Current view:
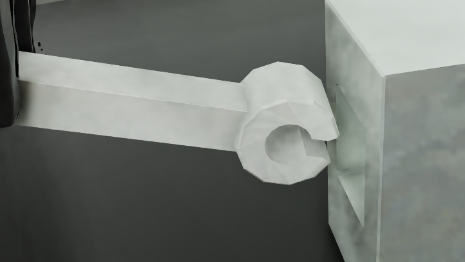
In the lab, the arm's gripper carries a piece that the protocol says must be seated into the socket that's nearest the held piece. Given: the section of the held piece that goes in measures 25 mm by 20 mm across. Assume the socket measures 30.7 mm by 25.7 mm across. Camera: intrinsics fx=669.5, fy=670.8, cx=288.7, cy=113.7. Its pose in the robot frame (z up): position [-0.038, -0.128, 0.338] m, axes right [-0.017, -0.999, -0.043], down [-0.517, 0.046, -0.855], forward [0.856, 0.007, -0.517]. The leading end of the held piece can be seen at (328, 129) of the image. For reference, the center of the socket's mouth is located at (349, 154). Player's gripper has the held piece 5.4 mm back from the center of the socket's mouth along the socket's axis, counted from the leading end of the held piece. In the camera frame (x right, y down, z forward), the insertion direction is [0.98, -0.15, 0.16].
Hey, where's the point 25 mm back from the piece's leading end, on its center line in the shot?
(233, 116)
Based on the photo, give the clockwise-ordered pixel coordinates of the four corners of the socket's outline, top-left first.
(335, 81), (365, 130), (364, 230), (336, 173)
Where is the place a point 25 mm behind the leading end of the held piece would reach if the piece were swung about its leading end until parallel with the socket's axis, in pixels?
(233, 144)
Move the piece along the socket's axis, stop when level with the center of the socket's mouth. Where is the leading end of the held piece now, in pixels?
(348, 125)
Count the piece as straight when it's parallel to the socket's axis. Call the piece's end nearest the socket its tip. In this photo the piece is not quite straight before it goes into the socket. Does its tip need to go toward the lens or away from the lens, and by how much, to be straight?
Toward the lens, 5°
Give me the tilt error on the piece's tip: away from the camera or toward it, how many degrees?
Away from the camera, 5°
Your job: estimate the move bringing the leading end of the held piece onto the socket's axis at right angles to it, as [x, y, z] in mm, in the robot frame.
[-0.9, -0.2, -8.4]
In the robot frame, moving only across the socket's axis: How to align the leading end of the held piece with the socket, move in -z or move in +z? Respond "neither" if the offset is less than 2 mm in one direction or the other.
-z
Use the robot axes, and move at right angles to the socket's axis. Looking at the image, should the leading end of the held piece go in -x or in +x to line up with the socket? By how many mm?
0.9 mm -x
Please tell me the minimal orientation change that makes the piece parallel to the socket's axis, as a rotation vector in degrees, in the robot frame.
[-15, -3, 5]
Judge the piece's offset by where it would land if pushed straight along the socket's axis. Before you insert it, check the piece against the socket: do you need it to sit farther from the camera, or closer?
Farther
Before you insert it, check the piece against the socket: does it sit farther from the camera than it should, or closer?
Closer
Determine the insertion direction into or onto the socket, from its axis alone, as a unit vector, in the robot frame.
[0.20, -0.98, 0.00]
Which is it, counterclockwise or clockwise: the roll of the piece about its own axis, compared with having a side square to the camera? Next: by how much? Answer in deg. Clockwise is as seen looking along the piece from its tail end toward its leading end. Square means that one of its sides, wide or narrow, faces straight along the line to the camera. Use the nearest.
30° clockwise
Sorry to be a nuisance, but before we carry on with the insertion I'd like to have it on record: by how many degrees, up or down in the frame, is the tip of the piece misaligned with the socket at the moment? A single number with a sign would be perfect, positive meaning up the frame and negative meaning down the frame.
-16°
